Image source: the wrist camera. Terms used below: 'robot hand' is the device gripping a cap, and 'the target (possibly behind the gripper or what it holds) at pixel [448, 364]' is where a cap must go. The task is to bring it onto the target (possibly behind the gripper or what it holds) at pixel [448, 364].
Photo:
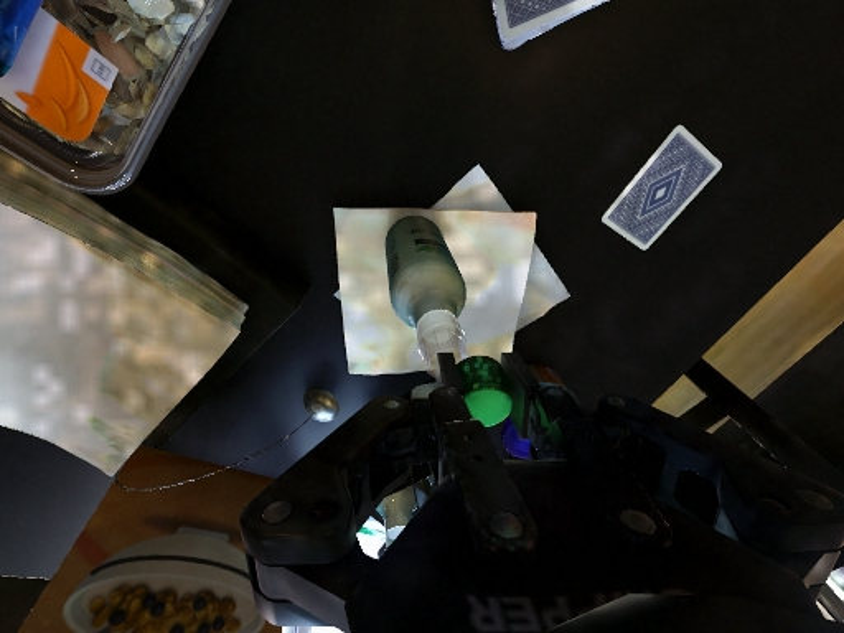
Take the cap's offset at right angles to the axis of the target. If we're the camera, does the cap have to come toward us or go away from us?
toward us
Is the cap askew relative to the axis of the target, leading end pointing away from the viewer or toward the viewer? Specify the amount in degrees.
away, 2 degrees
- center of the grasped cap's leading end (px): (476, 376)
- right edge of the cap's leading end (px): (503, 369)
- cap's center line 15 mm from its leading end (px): (482, 400)
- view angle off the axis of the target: 41 degrees
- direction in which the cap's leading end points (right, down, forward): [-0.06, -0.53, 0.85]
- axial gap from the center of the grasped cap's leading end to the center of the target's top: 8.7 mm
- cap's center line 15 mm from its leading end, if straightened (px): (484, 400)
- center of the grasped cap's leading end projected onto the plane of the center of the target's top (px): (471, 364)
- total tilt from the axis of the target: 4 degrees
